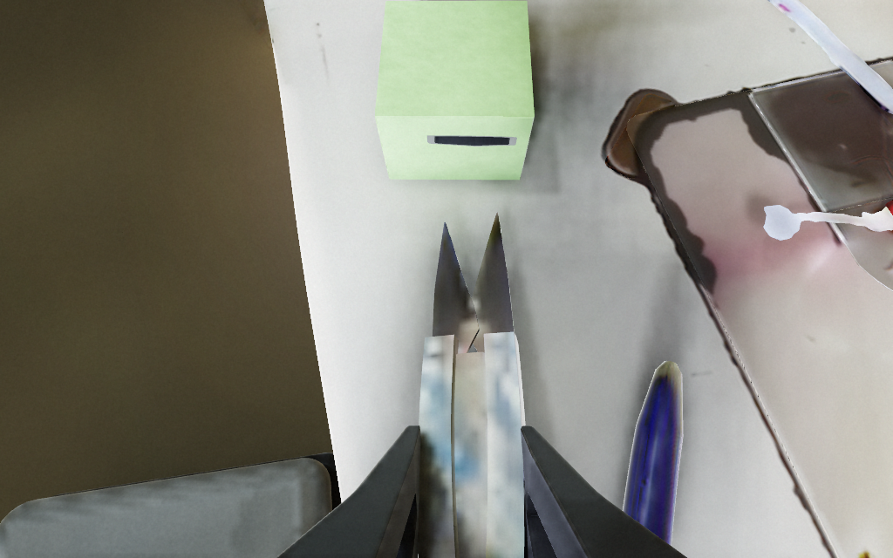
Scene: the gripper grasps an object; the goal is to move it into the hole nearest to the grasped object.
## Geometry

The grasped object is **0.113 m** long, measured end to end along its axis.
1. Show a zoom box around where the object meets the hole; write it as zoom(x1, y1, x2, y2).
zoom(300, 50, 770, 520)
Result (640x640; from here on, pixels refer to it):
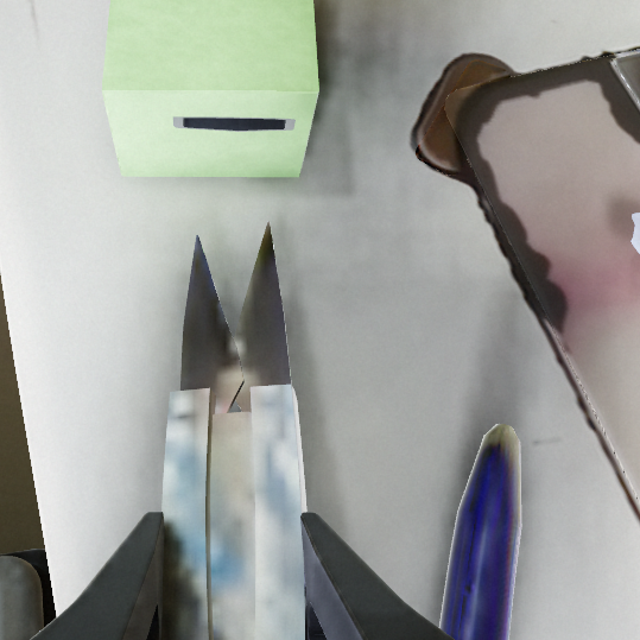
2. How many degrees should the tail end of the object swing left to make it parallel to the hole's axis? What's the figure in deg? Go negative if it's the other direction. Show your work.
Leading end at (233, 228)
50 mm back along its center line: (236, 441)
If it were straight, that would be at (233, 451)
The difference has a component of 3.1 px right
At about 5.24 px/mm, that's 3.1 / 5.24 = 0.6 mm
Its tail end leans asin(0.6 / 50) = 1° that way, so its leading end points left
So: 1
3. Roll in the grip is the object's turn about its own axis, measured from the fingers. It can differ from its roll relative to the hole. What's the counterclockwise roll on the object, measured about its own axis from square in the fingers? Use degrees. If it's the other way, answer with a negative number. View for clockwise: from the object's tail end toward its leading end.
13
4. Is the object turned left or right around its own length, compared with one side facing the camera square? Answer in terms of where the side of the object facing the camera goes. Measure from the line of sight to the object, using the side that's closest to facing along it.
Left
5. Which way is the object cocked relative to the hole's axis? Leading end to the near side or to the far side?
Far side
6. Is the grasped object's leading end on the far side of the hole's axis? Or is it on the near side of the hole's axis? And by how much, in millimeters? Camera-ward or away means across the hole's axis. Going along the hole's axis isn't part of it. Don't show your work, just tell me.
5.3 mm to the far side
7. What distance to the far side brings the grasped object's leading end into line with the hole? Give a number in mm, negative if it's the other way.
-5.3
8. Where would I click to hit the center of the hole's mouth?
(233, 124)
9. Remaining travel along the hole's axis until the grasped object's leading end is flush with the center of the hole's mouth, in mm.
24.5 mm
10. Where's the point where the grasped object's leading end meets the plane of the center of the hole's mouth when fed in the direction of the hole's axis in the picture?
(233, 138)
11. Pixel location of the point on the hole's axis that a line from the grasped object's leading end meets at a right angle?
(234, 216)
